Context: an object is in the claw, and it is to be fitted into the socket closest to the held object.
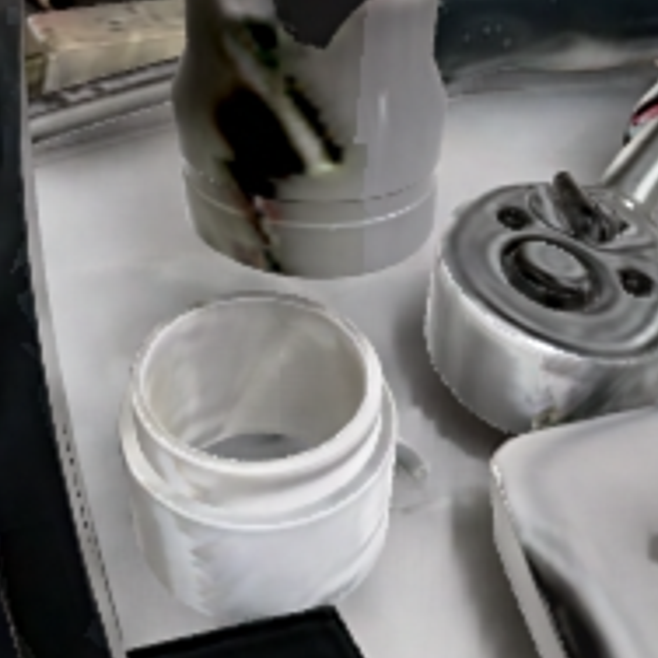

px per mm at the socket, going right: 10.9
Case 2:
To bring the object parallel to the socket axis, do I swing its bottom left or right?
left
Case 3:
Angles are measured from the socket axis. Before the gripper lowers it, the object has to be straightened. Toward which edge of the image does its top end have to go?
Right
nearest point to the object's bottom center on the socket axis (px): (261, 229)
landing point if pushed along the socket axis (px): (297, 353)
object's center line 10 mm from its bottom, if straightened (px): (323, 104)
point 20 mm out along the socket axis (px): (265, 173)
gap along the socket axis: 14.9 mm
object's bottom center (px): (309, 214)
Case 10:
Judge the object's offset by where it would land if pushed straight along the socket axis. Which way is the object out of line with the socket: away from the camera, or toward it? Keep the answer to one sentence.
It is out of line away from the camera.
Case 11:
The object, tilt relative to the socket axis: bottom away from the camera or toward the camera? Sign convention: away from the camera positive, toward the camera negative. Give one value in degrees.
1.7
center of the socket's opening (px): (254, 371)
